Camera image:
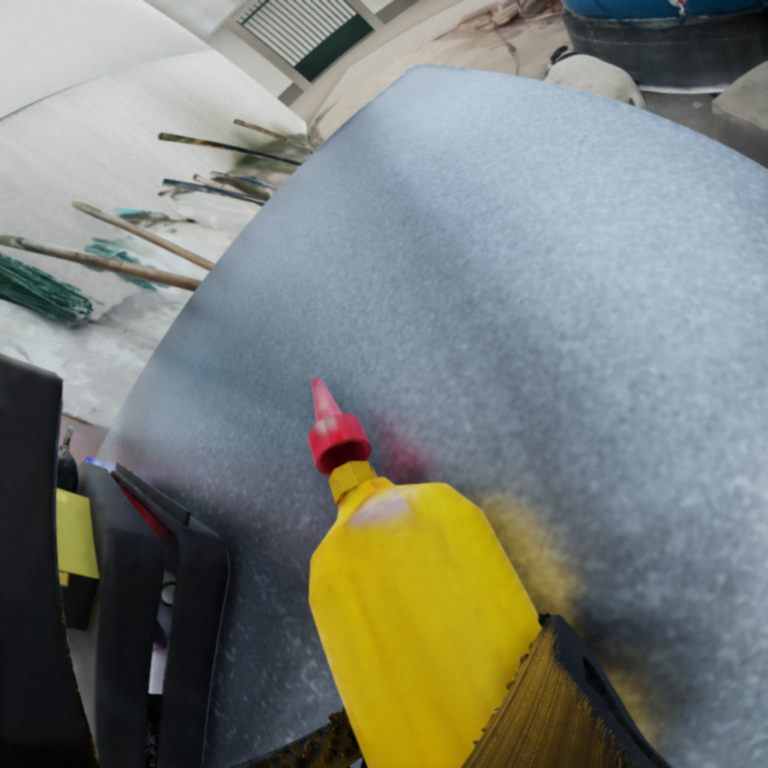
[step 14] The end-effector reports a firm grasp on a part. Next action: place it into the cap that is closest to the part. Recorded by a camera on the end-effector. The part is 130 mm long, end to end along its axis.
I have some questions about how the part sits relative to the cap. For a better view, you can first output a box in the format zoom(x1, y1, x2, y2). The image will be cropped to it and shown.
zoom(230, 330, 480, 580)
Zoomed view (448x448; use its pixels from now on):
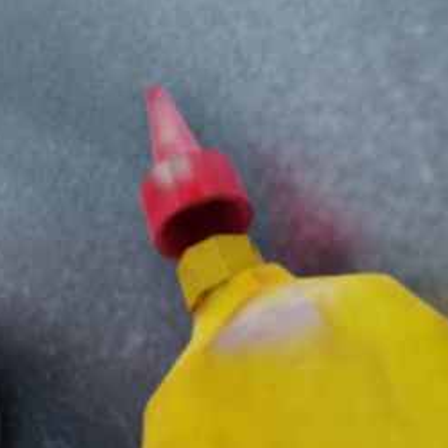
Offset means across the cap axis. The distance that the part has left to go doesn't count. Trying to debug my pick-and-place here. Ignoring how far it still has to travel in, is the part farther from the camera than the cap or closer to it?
Farther
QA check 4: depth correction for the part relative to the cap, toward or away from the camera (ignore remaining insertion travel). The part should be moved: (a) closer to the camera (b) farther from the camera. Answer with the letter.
a
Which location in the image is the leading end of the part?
(217, 259)
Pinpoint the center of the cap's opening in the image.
(203, 228)
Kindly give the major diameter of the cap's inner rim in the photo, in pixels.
91
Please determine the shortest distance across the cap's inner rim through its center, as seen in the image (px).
50
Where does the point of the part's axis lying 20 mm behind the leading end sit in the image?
(252, 354)
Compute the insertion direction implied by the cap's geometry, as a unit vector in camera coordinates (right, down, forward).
[-0.34, -0.67, 0.66]
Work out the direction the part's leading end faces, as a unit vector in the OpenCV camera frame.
[-0.33, -0.66, 0.68]
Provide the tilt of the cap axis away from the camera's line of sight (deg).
57
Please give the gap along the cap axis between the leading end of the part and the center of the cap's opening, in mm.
5.9
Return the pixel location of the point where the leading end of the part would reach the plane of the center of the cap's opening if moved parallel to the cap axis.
(208, 233)
